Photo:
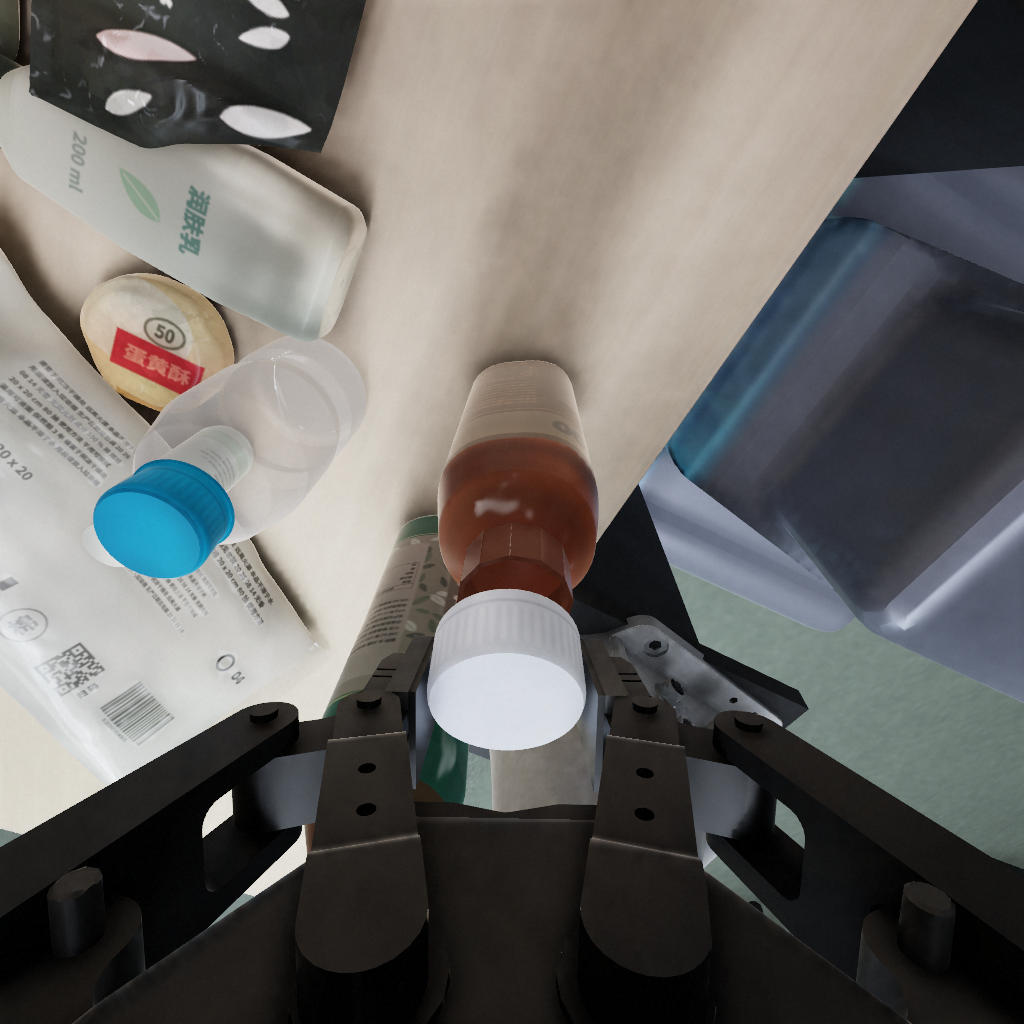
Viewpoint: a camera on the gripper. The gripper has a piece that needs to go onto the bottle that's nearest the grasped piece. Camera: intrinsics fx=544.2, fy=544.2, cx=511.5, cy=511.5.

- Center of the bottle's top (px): (514, 603)
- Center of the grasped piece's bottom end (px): (507, 639)
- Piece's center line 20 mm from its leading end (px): (506, 702)
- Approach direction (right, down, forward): [0.03, -0.50, 0.87]
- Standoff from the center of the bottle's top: 10 mm
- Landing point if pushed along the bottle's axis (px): (508, 614)

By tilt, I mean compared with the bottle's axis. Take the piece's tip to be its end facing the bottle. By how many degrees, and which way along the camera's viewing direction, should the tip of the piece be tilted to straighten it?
4° away from the camera

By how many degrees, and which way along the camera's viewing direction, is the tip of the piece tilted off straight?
4° toward the camera

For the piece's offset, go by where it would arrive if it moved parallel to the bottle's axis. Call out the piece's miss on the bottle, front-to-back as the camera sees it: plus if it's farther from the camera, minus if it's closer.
+4 mm

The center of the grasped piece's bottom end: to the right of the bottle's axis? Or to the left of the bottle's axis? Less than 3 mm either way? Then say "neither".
neither

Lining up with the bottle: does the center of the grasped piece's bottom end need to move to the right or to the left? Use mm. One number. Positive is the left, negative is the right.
-1
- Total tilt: 5 degrees
